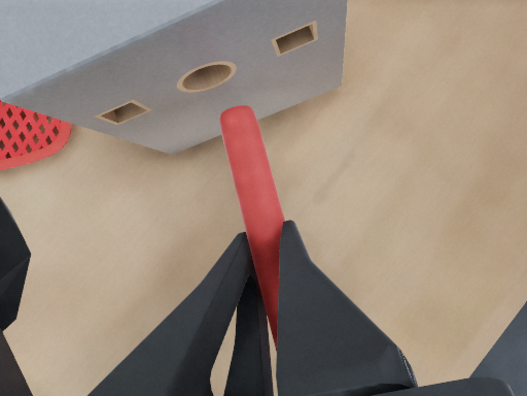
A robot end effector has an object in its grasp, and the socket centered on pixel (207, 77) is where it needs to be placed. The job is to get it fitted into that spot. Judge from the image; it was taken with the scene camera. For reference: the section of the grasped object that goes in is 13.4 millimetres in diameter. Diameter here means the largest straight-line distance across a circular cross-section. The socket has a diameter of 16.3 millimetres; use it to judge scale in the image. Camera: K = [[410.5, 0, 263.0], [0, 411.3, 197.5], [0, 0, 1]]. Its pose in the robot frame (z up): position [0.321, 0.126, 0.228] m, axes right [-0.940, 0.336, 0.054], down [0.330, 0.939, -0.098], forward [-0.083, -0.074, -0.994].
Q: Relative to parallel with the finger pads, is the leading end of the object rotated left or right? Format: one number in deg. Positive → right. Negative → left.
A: 0
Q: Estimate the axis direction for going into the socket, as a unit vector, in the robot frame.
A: [0.00, -1.00, 0.00]
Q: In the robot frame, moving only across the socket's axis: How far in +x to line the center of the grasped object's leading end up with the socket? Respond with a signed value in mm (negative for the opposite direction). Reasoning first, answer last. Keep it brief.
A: Move right ≈ -5.1 mm, along [-1.00, 0.00, 0.07]
Move away from the camera ≈ -10.1 mm, along [-0.07, 0.00, -1.00]
x: -5.1 × -1.0 + -10.1 × -0.07 = 5.8 mm
=> 5.8
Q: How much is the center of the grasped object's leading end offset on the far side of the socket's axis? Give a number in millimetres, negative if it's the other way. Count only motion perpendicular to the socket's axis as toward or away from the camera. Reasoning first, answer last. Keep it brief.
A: Leading end at [235, 111], socket at [207, 77]
Gap along the axis ≈ 10.4 mm
Pushed straight in, it lands at [225, 83]
Its miss has a component of 11.6 px away from the camera
Scale that way ≈ 1.15 px/mm
Offset = 11.6 / 1.15 = 10.1 mm
=> 10.1
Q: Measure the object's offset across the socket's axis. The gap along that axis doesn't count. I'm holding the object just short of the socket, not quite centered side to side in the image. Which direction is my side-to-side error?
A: Rightward.
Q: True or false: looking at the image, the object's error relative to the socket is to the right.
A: True
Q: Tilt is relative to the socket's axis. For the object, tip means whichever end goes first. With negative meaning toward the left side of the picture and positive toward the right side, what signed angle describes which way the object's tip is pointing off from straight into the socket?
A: +5°
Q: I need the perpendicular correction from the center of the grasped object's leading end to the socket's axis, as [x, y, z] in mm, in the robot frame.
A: [5.8, 0.0, 9.7]
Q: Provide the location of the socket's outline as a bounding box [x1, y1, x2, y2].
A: [182, 64, 231, 89]
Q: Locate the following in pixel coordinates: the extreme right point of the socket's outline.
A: [231, 69]
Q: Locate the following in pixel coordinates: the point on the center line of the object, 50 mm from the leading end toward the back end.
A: [272, 254]
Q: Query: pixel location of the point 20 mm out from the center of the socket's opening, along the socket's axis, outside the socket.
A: [227, 135]
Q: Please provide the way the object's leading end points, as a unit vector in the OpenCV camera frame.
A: [-0.25, -0.96, 0.09]
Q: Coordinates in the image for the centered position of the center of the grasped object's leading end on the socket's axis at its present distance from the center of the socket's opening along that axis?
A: [217, 107]
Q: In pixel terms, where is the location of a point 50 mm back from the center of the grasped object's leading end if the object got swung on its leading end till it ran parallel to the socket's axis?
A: [285, 250]
